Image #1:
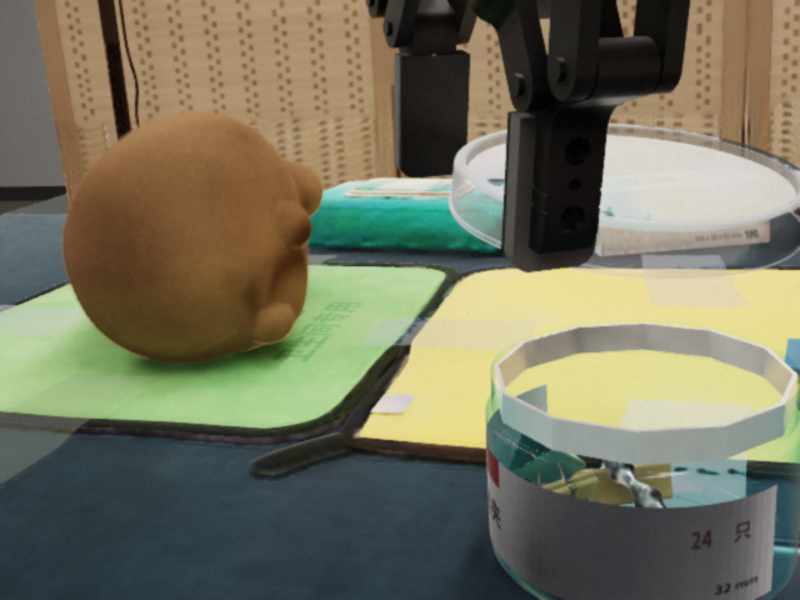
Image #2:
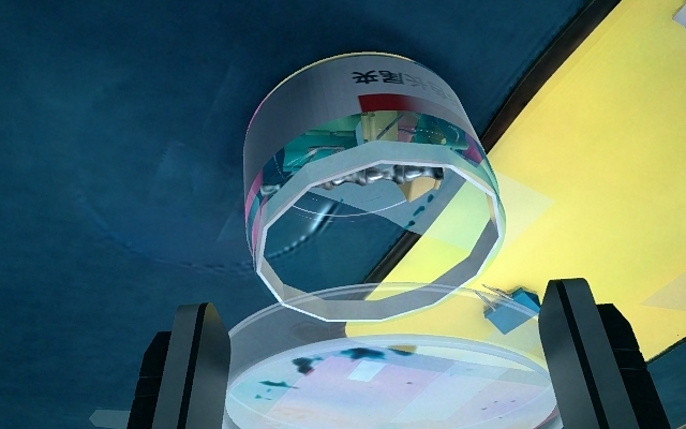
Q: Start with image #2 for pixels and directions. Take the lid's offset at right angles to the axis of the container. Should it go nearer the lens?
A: No
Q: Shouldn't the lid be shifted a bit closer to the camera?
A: No
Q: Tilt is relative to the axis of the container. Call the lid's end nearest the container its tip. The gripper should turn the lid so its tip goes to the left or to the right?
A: So the tip goes to the left.
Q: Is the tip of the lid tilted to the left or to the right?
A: The tip is tilted to the right.
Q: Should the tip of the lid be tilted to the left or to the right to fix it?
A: The tip should be tilted to the left.
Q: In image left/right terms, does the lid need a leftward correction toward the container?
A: No
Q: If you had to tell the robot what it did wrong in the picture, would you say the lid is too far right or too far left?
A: I'd say it's too far left.
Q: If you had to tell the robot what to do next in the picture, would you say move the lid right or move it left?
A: I'd say move it right.
